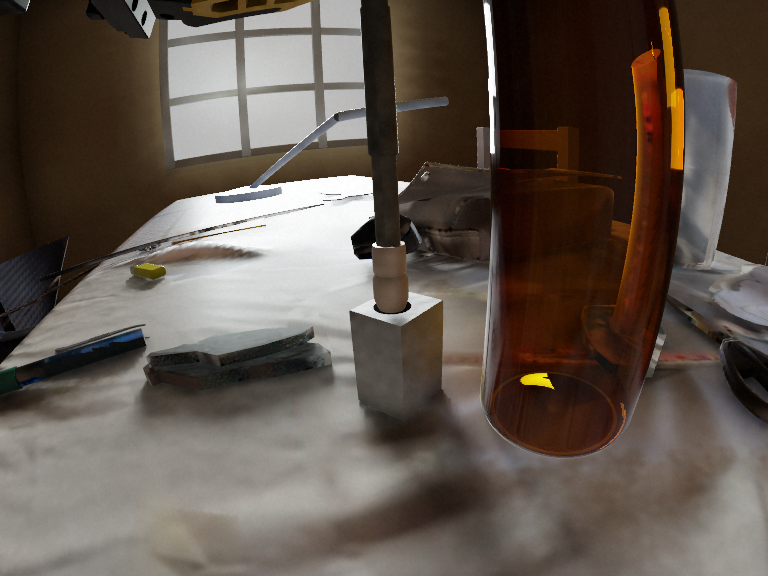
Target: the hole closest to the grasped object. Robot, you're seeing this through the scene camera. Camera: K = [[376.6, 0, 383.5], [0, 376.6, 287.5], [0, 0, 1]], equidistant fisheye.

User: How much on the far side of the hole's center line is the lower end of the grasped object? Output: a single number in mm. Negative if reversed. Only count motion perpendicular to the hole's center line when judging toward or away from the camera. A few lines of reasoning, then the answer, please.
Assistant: Leading end at (392, 310), hole at (392, 306)
Gap along the axis ≈ 1.7 mm
Pushed straight in, it lands at (392, 314)
Its miss has a component of 7.9 px towards the camera
Scale that way ≈ 1.06 px/mm
Offset = 7.9 / 1.06 = 7.5 mm
Answer: -7.5

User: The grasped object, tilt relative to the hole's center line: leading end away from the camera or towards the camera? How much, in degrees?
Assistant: 0°
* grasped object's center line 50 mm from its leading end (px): (384, 175)
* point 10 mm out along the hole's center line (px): (391, 282)
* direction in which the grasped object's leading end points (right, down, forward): [0.06, 0.93, 0.35]
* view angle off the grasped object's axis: 66°
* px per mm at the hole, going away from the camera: 1.0
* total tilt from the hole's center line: 1°
